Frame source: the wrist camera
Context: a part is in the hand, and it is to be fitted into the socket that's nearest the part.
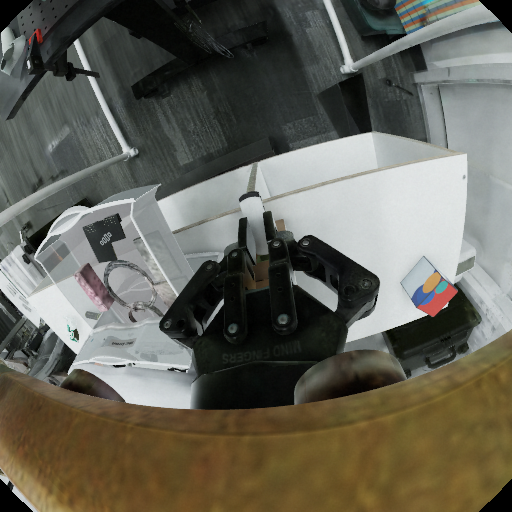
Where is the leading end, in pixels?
(268, 253)
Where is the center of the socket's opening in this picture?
(269, 256)
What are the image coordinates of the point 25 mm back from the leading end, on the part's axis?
(259, 227)
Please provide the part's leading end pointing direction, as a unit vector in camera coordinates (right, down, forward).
[0.30, 0.87, 0.40]
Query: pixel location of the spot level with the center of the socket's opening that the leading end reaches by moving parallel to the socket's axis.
(269, 257)
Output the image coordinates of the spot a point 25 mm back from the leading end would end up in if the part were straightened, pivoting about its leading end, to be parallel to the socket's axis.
(259, 229)
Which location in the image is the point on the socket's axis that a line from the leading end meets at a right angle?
(268, 252)
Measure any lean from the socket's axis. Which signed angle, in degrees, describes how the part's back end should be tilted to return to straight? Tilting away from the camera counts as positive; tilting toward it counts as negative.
-7°
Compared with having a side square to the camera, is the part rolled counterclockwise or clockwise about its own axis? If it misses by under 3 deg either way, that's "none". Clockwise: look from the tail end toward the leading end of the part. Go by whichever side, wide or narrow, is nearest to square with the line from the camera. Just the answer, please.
Clockwise
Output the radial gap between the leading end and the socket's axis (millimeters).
1.9 mm
